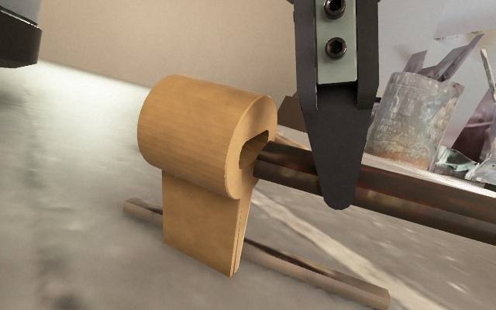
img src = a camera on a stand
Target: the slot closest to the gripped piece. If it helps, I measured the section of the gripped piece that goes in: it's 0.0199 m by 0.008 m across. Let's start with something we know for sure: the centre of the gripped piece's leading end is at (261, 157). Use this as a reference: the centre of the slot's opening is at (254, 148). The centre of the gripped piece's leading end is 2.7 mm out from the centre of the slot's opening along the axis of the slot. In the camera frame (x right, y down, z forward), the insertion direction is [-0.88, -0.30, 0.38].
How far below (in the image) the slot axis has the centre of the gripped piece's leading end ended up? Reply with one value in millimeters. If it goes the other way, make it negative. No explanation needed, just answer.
2
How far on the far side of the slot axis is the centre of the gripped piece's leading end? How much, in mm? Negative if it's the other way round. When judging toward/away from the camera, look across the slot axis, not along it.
2
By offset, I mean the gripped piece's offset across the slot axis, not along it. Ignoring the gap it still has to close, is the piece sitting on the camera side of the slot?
No
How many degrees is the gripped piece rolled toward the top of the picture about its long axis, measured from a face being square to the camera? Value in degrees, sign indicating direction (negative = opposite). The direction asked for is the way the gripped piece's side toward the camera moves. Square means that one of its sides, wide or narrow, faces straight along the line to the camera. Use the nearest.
-25.5
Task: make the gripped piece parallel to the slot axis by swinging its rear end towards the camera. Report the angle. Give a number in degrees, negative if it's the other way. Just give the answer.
9.5
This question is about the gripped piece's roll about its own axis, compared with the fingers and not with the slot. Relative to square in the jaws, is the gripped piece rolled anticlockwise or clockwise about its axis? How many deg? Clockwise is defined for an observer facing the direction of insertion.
anticlockwise, 17.0 degrees
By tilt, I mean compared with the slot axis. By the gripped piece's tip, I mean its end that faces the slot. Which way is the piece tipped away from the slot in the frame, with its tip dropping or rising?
dropping
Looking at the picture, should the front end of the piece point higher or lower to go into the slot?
higher
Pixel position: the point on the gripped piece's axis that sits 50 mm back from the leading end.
(415, 198)
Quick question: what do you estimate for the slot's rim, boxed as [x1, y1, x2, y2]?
[238, 130, 268, 169]
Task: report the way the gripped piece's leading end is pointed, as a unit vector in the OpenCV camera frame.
[-0.94, -0.25, 0.22]
